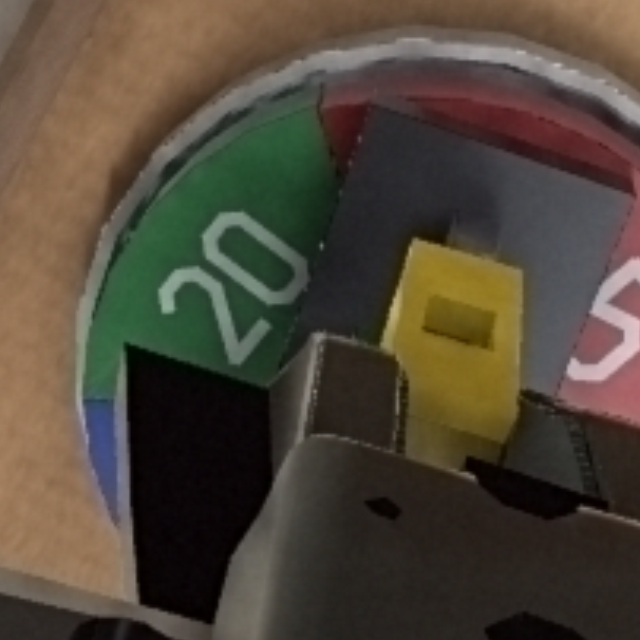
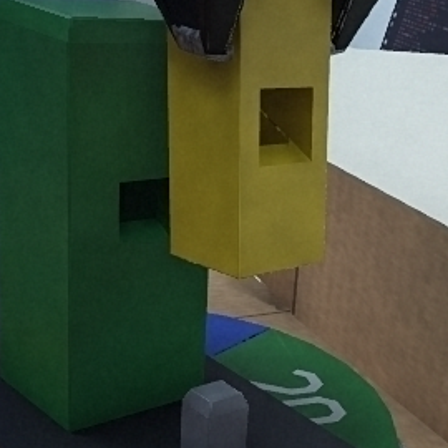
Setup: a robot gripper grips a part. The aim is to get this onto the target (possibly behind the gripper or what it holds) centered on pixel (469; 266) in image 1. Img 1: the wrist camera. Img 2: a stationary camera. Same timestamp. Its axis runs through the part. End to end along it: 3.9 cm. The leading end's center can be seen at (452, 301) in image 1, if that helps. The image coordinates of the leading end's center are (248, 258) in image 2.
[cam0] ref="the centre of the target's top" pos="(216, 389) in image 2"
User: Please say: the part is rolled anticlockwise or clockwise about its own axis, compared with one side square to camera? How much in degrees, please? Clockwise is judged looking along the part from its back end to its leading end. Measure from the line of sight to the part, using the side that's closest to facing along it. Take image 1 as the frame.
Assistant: 10 degrees clockwise
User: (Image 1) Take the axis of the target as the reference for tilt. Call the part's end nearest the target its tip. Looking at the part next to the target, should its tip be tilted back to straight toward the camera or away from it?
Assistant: Its tip should be tilted back away from the camera.
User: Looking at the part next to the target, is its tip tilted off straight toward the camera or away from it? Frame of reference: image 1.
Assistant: Its tip is tilted off toward the camera.
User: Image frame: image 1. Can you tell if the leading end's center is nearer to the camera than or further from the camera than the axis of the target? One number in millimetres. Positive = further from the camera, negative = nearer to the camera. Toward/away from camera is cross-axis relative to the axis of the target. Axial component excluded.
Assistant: -2.6
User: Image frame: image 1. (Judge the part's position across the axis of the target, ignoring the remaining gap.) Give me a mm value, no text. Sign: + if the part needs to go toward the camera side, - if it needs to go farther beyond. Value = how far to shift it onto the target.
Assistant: -2.6
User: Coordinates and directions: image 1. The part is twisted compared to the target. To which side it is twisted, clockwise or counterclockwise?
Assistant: Counterclockwise
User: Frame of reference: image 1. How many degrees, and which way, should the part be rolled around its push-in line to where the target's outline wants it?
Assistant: 3° clockwise.
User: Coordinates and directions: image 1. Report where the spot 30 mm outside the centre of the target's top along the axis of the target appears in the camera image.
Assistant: (464, 358)
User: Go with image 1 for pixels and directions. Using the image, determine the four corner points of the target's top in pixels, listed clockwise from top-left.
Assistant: (456, 240), (496, 254), (482, 292), (442, 278)
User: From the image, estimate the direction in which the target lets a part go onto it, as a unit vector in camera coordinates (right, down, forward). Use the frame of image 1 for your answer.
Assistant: [0.10, -0.24, 0.96]
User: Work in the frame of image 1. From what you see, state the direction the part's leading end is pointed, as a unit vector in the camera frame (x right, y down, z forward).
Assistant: [0.13, -0.31, 0.94]
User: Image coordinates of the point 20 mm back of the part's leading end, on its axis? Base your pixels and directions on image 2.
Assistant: (249, 104)
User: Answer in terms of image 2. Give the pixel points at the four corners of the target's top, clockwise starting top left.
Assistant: (185, 387), (222, 376), (246, 392), (209, 403)
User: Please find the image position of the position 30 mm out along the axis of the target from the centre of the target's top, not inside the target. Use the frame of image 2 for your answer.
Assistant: (226, 176)
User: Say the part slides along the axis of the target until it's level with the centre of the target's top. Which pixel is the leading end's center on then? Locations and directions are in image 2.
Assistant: (240, 390)
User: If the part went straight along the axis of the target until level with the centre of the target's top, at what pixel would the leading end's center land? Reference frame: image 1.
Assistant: (456, 247)
